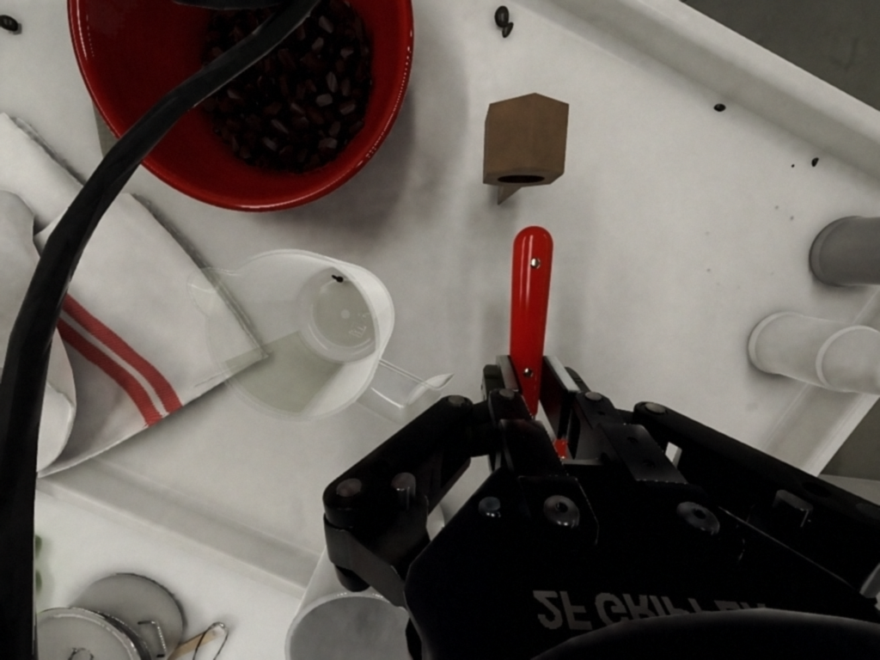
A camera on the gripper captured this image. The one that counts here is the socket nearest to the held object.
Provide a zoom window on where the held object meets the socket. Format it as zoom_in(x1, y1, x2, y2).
zoom_in(430, 140, 660, 370)
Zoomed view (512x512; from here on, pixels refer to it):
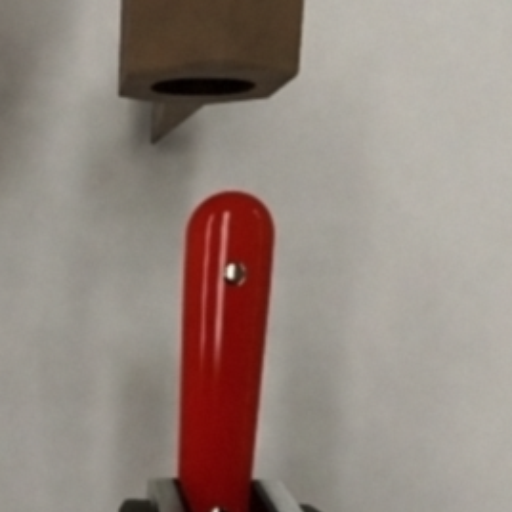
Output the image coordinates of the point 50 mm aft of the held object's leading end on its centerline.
(216, 437)
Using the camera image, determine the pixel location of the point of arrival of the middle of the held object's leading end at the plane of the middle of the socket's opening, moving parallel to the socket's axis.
(239, 79)
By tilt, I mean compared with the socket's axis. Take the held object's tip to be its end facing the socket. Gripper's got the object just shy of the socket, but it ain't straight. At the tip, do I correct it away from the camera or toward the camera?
Toward
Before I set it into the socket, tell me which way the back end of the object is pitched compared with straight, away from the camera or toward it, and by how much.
Toward the camera by 3°
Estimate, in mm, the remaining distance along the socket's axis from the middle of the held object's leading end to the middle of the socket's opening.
21.0 mm
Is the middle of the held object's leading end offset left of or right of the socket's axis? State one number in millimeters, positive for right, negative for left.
7.0
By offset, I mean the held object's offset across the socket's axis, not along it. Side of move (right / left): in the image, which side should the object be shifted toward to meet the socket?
Left
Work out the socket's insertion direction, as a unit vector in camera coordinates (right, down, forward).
[0.01, -0.98, -0.19]
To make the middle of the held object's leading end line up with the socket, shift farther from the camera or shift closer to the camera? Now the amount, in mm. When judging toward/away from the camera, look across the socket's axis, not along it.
Farther, 5.2 mm
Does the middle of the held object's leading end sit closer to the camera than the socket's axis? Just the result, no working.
Yes
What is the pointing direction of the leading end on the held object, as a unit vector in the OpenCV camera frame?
[0.03, -0.99, -0.14]
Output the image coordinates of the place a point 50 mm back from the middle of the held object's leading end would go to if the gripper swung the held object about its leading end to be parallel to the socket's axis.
(217, 436)
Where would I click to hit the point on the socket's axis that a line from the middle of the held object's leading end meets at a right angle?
(197, 194)
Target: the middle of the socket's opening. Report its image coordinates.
(202, 87)
